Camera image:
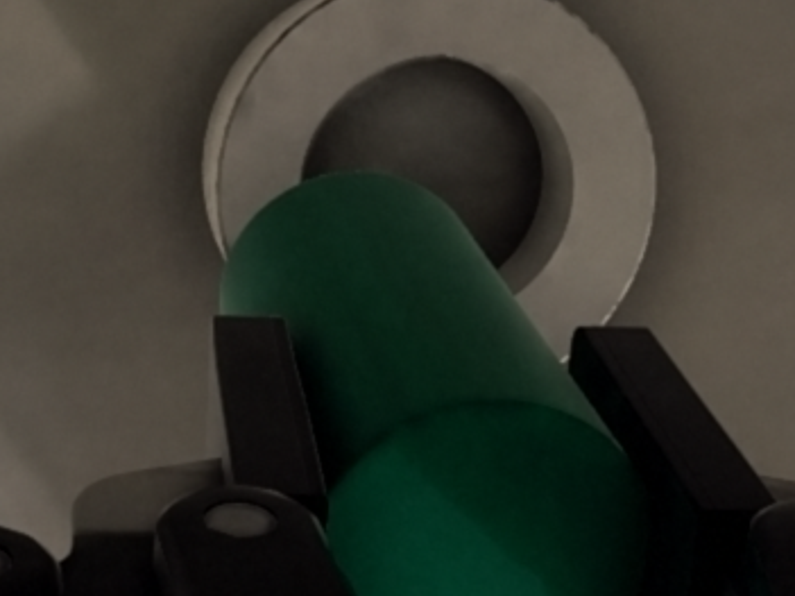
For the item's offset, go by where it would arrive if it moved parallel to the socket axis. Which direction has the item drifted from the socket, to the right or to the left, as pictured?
It has drifted to the left.
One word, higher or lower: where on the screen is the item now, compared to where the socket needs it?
lower
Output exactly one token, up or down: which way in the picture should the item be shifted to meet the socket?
up
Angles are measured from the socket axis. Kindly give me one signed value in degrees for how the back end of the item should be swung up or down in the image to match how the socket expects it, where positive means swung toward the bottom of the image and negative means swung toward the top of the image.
-13°
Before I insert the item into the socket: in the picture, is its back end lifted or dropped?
Dropped
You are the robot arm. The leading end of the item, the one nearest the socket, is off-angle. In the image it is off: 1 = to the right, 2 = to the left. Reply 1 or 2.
2
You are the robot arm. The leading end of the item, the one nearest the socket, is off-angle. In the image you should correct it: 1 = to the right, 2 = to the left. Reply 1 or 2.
1
